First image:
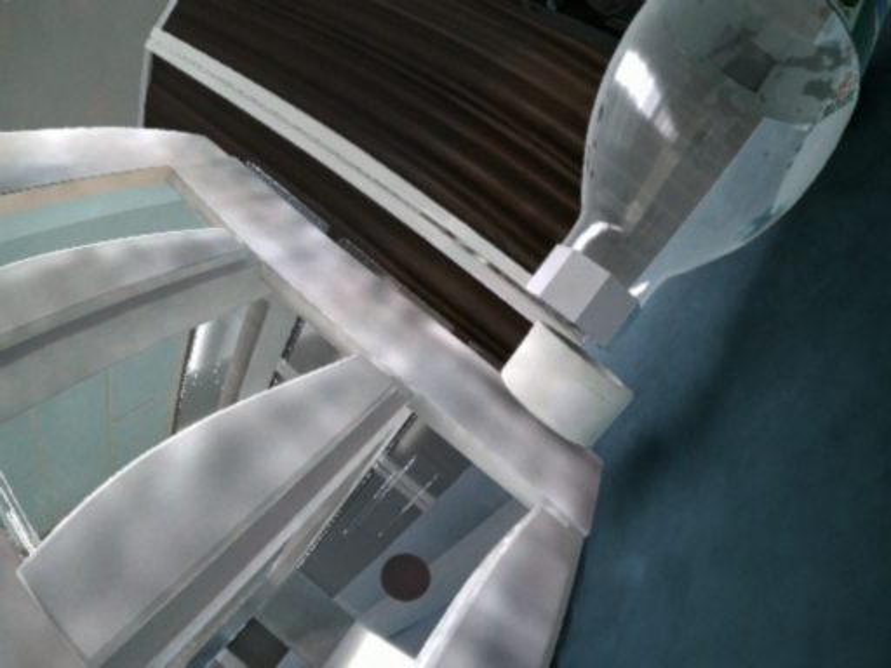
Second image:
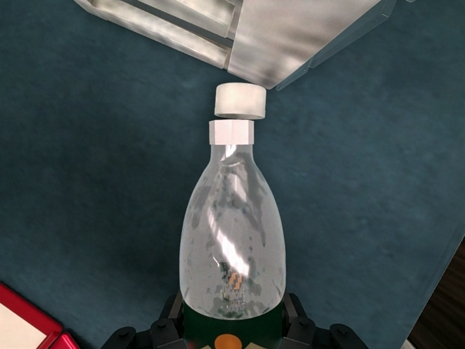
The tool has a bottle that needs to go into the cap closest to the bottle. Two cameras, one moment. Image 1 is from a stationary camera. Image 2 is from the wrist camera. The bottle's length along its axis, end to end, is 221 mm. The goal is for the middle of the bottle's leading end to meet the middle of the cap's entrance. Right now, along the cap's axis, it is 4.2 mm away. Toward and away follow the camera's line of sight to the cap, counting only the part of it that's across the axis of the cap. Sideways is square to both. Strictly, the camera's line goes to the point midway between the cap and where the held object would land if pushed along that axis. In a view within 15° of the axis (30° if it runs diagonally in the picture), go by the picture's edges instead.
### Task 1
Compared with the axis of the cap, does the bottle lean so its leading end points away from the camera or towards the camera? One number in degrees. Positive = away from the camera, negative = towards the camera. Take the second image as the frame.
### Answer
-1
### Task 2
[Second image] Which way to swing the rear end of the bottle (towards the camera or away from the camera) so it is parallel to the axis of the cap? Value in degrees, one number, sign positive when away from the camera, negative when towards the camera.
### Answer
-1
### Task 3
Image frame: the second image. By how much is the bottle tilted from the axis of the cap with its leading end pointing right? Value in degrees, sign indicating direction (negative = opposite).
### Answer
-4
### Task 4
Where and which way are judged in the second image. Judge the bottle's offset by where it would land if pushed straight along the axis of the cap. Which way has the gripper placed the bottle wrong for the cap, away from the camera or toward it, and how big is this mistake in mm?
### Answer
Toward the camera, 10.4 mm.
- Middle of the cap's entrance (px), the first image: [587, 357]
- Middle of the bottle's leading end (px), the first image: [567, 321]
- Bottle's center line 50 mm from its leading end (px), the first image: [678, 169]
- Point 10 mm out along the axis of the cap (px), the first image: [611, 326]
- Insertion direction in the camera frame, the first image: [-0.58, 0.79, 0.21]
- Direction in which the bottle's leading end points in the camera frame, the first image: [-0.60, 0.78, 0.15]
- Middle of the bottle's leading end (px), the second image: [231, 121]
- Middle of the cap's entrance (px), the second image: [239, 116]
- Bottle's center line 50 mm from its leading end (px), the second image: [232, 202]
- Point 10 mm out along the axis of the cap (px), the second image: [238, 132]
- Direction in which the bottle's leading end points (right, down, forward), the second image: [-0.01, -0.99, -0.14]
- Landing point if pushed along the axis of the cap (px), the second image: [232, 114]
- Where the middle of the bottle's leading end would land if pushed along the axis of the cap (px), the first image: [556, 335]
